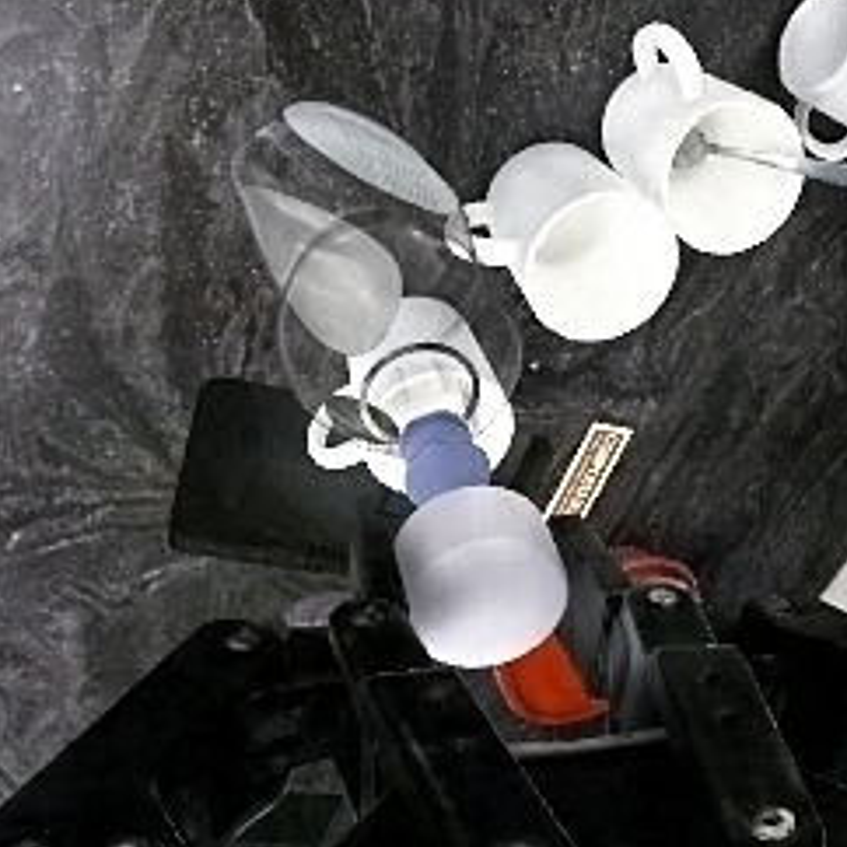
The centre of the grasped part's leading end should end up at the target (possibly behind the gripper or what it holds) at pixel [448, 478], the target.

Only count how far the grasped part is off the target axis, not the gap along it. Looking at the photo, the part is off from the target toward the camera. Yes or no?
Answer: Yes
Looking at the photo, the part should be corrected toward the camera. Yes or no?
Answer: No
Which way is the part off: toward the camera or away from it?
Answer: Toward the camera, 4 mm.
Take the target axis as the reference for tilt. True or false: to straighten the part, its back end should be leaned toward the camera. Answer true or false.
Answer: false
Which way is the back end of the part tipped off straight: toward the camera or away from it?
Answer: The back end is tipped toward the camera.
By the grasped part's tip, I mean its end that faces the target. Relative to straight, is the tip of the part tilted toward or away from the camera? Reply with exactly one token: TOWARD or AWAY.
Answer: AWAY
